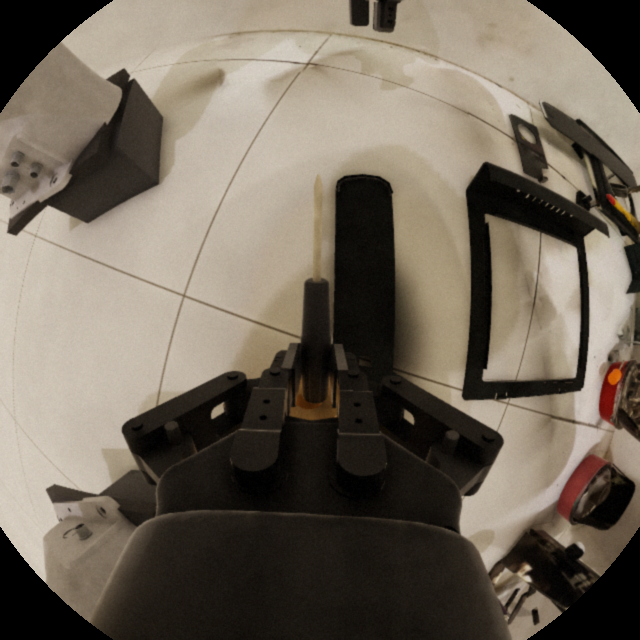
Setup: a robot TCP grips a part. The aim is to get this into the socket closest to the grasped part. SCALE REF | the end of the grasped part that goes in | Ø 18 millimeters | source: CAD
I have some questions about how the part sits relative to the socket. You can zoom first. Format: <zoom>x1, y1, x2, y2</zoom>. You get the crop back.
<zoom>260, 320, 380, 440</zoom>
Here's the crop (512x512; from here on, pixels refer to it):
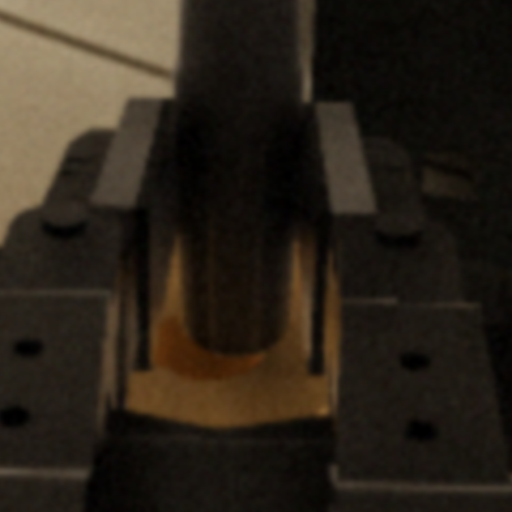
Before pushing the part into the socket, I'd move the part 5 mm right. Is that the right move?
Not yet. That move goes the wrong way. Tilt the part's rear end 7° to the far side, pivoting on its leading end. Shift the part 5 mm left. Then slide it straight in.
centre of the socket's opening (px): (206, 343)
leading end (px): (236, 328)
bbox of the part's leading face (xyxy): [185, 294, 286, 364]
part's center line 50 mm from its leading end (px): (239, 58)
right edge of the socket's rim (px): (266, 344)
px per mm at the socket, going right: 6.3
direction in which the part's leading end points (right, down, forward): [-0.02, 0.89, 0.46]
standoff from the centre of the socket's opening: 3 mm
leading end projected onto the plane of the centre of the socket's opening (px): (235, 342)
